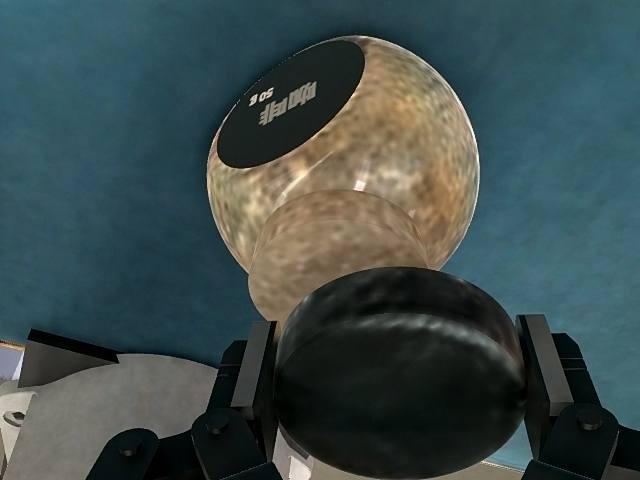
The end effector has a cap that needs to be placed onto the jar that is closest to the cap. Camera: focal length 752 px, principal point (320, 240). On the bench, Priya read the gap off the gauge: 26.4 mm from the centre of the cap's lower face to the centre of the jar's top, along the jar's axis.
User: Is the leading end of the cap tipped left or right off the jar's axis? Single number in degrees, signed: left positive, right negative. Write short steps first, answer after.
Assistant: Leading end at (397, 358)
10 mm back along its center line: (398, 386)
If it were straight, that would be at (398, 389)
The difference has a component of 0.6 px left
At about 3.88 px/mm, that's 0.6 / 3.88 = 0.2 mm
Its back end leans asin(0.2 / 10) = 1° that way, so its leading end points right
Final answer: -1

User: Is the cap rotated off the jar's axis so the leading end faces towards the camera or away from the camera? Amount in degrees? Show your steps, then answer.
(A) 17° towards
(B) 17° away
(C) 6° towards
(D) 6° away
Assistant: Leading end at (397, 358)
10 mm back along its center line: (398, 386)
If it were straight, that would be at (398, 389)
The difference has a component of 2.3 px towards the camera
At about 2.32 px/mm, that's 2.3 / 2.32 = 1.0 mm
Its back end leans asin(1.0 / 10) = 6° that way, so its leading end points away from the camera
Final answer: D

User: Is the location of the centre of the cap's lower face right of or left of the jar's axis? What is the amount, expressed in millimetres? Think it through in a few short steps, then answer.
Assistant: Leading end at (397, 358), jar at (339, 288)
Gap along the axis ≈ 26.4 mm
Pushed straight on, it lands at (394, 287)
Its miss has a component of 54.9 px right
Scale that way ≈ 3.39 px/mm
Offset = 54.9 / 3.39 = 16.2 mm
Final answer: Right, 16.2 mm

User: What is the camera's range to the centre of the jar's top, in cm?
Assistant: 22.3 cm

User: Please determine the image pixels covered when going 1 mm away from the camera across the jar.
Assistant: 2.3

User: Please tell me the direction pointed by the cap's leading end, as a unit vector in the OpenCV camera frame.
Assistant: [0.06, -0.60, 0.79]

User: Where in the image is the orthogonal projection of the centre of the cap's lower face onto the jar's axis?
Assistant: (337, 359)
